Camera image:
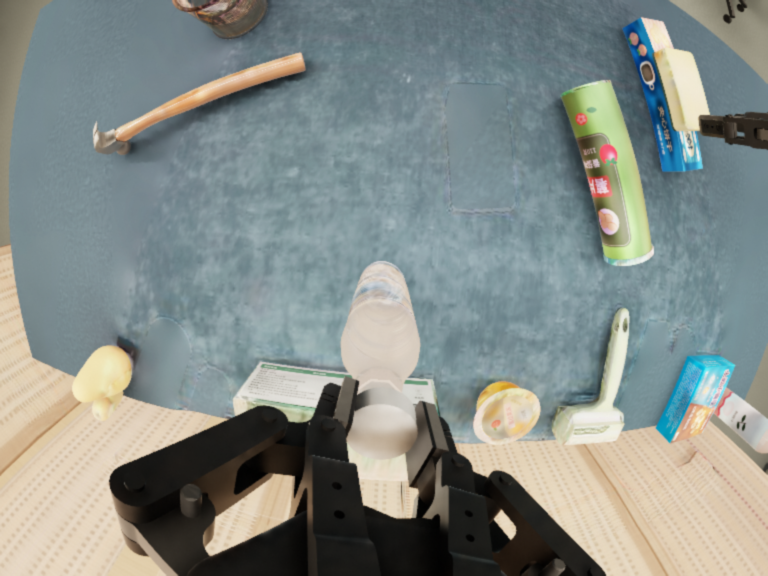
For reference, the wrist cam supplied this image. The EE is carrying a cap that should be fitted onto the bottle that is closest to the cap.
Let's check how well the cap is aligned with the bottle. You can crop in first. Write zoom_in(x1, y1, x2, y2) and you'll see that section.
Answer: zoom_in(330, 330, 460, 460)
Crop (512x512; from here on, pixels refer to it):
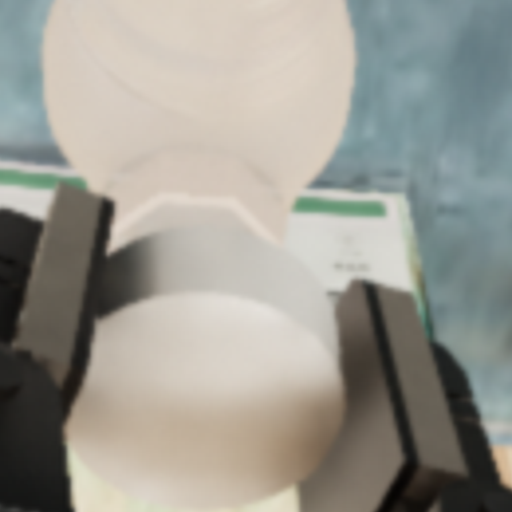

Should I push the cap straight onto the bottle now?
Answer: No. Move the cap 1.7 mm left and 5.1 mm to the far side. Then slide it straight on.

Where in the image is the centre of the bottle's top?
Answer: (190, 270)

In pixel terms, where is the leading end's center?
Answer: (202, 338)

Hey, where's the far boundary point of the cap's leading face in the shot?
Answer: (198, 437)

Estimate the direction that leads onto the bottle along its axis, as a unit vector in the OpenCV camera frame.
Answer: [0.01, -0.27, 0.96]

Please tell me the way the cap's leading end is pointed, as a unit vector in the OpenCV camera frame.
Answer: [0.01, -0.24, 0.97]

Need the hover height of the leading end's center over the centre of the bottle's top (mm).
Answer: 20.9

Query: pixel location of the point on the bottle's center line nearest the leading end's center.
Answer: (186, 371)

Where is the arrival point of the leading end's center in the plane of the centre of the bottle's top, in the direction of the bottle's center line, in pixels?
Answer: (204, 238)
